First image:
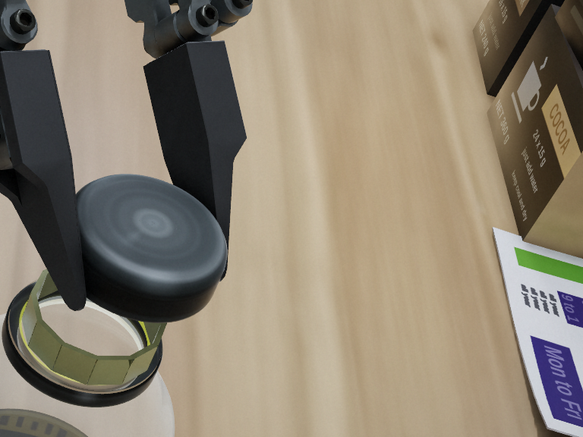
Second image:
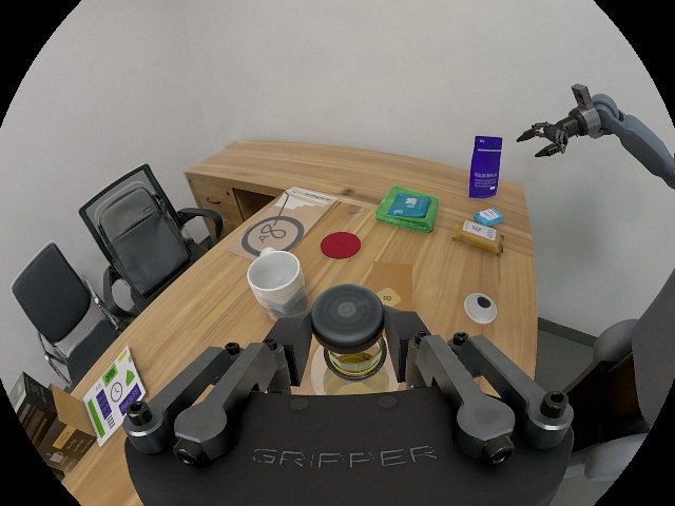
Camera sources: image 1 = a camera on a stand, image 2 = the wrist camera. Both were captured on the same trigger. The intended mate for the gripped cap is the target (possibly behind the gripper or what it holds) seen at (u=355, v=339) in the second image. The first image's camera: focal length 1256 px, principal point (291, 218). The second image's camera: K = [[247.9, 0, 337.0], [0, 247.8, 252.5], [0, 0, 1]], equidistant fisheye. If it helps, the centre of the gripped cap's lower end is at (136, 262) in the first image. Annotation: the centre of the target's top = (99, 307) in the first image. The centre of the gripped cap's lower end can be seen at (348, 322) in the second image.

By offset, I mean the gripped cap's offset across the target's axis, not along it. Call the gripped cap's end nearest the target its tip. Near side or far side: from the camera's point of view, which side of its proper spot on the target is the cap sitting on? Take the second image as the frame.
Far side
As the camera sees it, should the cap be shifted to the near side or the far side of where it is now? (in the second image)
the near side
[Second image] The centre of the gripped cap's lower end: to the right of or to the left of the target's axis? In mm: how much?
4 mm left
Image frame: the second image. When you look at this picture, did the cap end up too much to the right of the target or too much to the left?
left
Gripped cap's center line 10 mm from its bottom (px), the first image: (148, 233)
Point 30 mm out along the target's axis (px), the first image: (134, 222)
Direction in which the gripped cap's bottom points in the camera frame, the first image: [-0.38, 0.72, 0.59]
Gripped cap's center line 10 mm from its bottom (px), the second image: (347, 312)
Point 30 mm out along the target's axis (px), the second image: (354, 313)
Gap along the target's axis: 18 mm
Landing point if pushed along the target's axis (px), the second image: (349, 337)
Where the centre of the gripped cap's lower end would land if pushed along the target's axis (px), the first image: (116, 310)
